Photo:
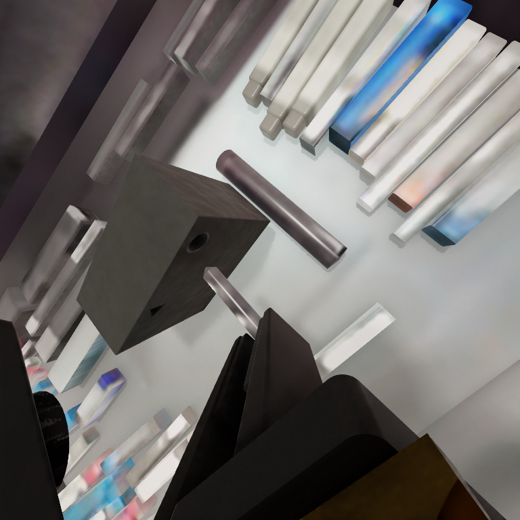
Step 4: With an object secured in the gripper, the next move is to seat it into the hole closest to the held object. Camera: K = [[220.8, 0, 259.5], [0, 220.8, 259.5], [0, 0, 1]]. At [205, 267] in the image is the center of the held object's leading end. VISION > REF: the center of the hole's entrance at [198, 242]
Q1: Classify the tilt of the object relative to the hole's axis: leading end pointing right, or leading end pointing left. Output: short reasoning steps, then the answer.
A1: Leading end at [205, 267]
30 mm back along its center line: [246, 315]
If it were straight, that would be at [248, 313]
The difference has a component of 2.7 px left
At about 2.27 px/mm, that's 2.7 / 2.27 = 1.2 mm
Its back end leans asin(1.2 / 30) = 2° that way, so its leading end points right
So: Right
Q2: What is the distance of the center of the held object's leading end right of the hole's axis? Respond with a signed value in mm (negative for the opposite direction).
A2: -5.8
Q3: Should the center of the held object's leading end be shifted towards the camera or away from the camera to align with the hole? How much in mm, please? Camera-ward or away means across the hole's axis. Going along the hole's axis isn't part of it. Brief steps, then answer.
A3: Leading end at [205, 267], hole at [198, 242]
Gap along the axis ≈ 11.6 mm
Pushed straight in, it lands at [190, 251]
Its miss has a component of 1.8 px away from the camera
Scale that way ≈ 0.96 px/mm
Offset = 1.8 / 0.96 = 1.9 mm
So: Towards, 1.9 mm
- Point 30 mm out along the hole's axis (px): [239, 285]
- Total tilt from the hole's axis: 2°
